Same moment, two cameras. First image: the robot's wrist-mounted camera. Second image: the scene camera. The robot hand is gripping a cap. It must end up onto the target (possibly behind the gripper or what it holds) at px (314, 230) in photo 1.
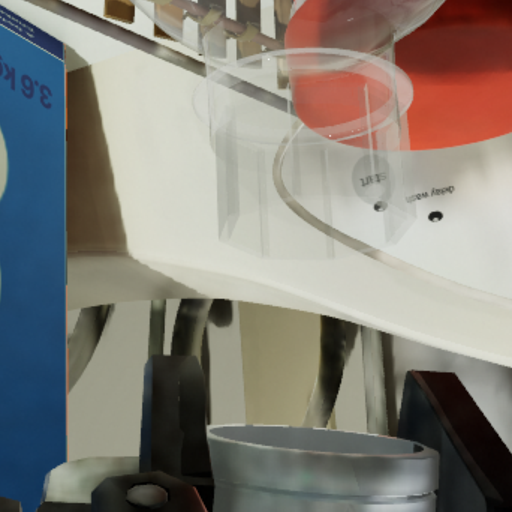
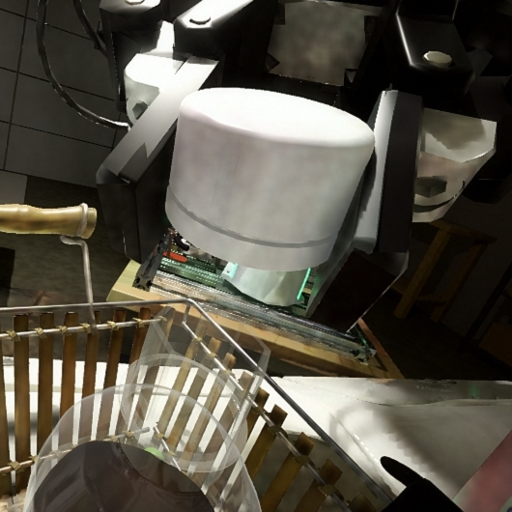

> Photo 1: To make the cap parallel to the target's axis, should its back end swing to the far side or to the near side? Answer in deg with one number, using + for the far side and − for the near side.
-16
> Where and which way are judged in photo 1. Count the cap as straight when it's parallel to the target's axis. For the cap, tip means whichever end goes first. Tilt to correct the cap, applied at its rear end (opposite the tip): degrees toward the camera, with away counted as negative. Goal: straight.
16°
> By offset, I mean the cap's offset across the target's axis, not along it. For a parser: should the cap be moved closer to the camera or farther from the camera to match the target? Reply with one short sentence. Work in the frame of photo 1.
It should be moved closer to the camera.
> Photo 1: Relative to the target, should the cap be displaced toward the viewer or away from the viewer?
Toward the viewer
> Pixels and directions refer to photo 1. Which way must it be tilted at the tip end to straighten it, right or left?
left
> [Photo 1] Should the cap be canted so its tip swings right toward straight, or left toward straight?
Left
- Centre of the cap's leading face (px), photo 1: x=314, y=438
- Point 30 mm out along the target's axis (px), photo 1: x=329, y=457
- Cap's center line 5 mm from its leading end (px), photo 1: x=312, y=478
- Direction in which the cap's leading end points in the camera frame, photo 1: [0.07, -0.99, 0.09]
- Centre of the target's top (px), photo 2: x=211, y=335
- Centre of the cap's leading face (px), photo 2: x=247, y=217
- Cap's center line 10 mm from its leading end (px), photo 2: x=260, y=166
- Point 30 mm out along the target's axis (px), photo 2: x=260, y=203
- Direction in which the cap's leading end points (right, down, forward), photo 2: [-0.10, 0.84, 0.54]
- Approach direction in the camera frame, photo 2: [-0.27, 0.91, 0.31]
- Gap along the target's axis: 27 mm
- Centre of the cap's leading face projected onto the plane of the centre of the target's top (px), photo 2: x=202, y=339
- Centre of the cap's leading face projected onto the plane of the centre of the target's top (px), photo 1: x=301, y=237
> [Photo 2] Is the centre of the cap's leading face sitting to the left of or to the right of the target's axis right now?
Left
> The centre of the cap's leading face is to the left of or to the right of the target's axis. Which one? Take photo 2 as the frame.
Left
